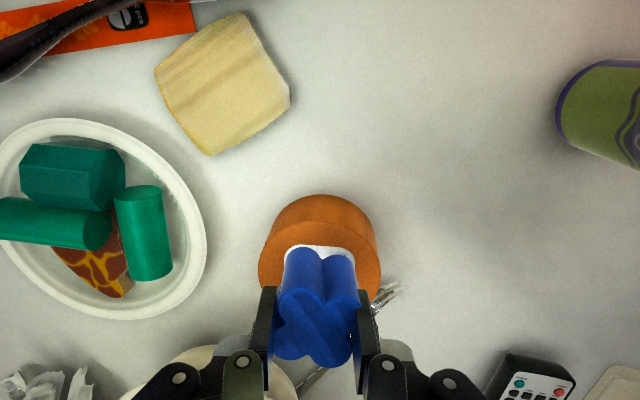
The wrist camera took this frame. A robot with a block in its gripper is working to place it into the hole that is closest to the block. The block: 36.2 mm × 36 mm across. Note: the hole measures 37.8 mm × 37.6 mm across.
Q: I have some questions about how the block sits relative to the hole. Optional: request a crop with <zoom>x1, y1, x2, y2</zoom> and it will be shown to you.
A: <zoom>180, 150, 420, 390</zoom>
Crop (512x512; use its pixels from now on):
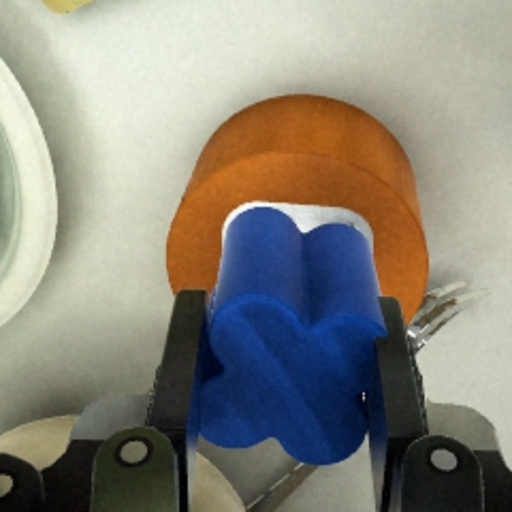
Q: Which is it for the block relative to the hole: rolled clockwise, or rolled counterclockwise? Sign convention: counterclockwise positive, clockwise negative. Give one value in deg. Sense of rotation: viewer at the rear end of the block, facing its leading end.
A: -11
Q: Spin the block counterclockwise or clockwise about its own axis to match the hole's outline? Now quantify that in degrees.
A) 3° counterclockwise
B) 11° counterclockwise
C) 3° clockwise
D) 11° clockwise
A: B
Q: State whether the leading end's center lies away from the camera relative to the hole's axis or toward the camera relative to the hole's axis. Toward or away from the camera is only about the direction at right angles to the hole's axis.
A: Toward
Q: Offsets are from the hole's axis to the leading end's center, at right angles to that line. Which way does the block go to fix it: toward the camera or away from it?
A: Away from the camera, 16.1 mm.
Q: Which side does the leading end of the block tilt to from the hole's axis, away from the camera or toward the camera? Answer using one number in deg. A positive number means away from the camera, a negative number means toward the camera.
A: +6
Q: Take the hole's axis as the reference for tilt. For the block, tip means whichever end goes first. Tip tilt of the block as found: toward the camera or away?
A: As found, the tip is tilted 6° away from the camera.
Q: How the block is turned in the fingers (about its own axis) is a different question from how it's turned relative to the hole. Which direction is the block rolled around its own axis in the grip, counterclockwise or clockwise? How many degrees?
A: Clockwise, 12°
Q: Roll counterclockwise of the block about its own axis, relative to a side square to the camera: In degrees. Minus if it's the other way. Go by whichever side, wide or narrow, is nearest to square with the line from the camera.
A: -14
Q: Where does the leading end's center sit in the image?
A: (289,279)
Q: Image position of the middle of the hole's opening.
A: (295,269)
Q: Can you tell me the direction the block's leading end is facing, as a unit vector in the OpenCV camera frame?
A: [-0.01, -0.30, 0.95]
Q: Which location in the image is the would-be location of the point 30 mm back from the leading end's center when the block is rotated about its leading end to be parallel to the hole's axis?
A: (279,366)
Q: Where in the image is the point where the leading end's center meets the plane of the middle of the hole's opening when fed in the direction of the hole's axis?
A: (296,220)
